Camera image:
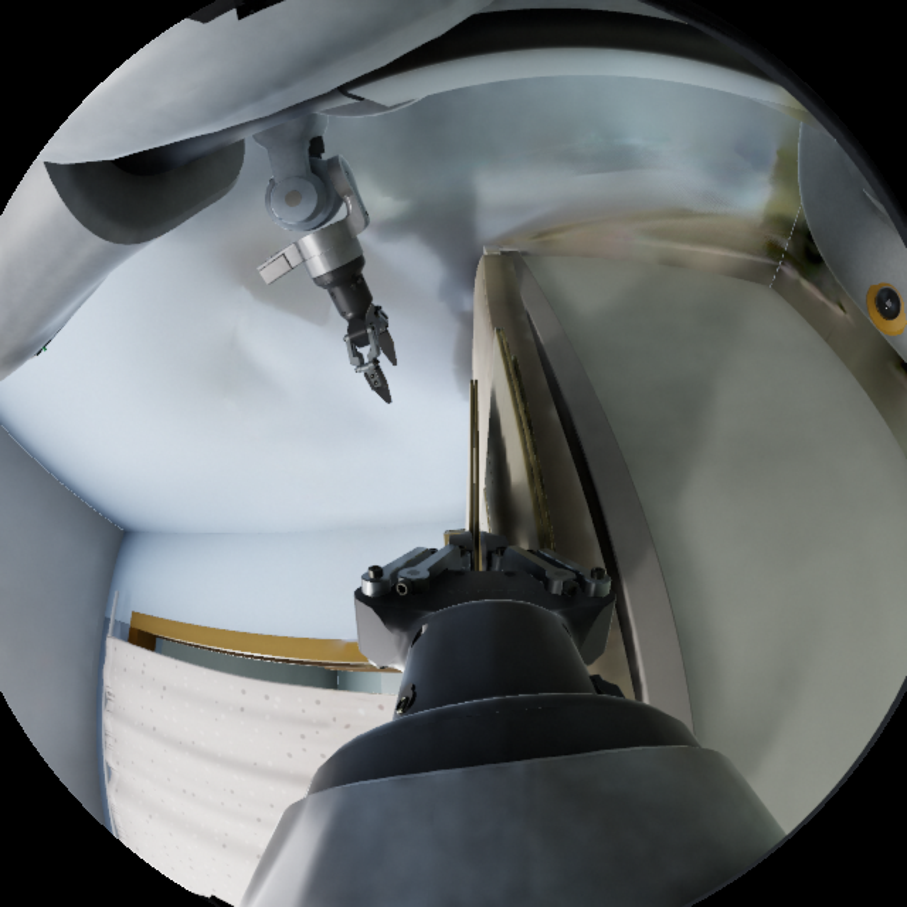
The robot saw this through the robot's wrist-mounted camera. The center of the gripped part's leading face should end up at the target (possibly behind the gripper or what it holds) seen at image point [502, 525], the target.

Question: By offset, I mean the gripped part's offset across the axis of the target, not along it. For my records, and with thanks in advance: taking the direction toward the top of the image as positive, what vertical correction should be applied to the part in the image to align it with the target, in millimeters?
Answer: -2.5 mm
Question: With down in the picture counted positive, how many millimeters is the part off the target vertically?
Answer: -2.5 mm
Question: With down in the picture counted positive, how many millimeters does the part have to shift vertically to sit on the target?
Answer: 2.5 mm
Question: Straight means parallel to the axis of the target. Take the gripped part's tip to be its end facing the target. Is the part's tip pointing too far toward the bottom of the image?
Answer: Yes
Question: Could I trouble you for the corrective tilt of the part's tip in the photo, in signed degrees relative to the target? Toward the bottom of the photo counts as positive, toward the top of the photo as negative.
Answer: -7°
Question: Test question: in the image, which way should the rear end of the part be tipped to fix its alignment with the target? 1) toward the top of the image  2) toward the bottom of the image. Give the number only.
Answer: 2
